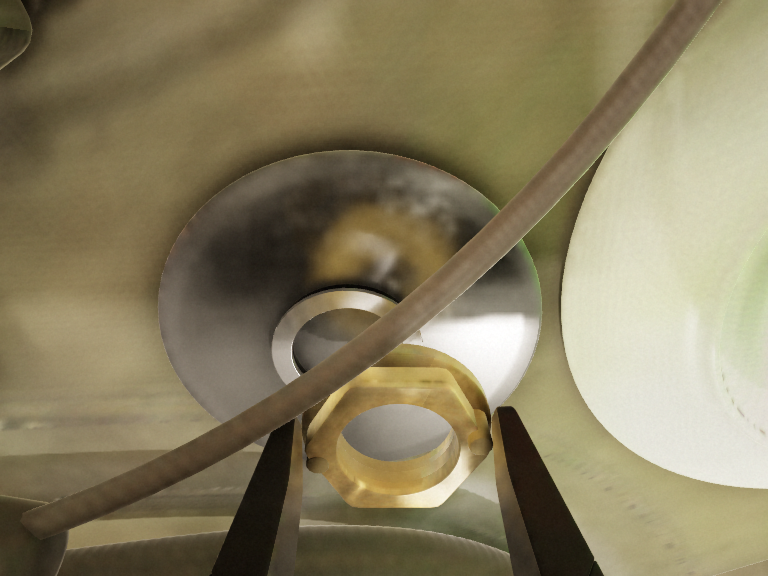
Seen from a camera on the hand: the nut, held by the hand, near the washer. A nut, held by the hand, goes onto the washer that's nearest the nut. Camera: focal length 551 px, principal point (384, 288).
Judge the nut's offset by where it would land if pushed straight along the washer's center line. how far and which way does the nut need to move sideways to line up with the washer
12.6 mm left

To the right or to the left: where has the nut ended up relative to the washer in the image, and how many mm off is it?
To the right, 12.6 mm

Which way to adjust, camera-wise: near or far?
Far.

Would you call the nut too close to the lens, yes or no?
Yes
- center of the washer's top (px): (348, 355)
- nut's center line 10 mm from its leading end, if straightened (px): (398, 450)
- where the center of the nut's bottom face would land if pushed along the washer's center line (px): (390, 345)
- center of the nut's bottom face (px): (395, 419)
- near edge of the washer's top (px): (345, 290)
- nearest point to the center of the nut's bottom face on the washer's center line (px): (345, 429)
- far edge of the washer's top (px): (350, 410)
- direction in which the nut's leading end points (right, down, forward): [-0.02, -0.48, 0.88]

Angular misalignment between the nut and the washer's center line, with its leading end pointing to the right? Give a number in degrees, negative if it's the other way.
+1.0

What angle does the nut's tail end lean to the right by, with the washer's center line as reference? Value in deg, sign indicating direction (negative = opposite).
-1.0

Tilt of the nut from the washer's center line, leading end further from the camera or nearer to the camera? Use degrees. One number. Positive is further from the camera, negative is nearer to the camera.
+3.5

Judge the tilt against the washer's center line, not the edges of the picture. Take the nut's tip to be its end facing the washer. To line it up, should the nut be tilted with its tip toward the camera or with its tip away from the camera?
Tilt it 3.5° with its tip toward the camera.
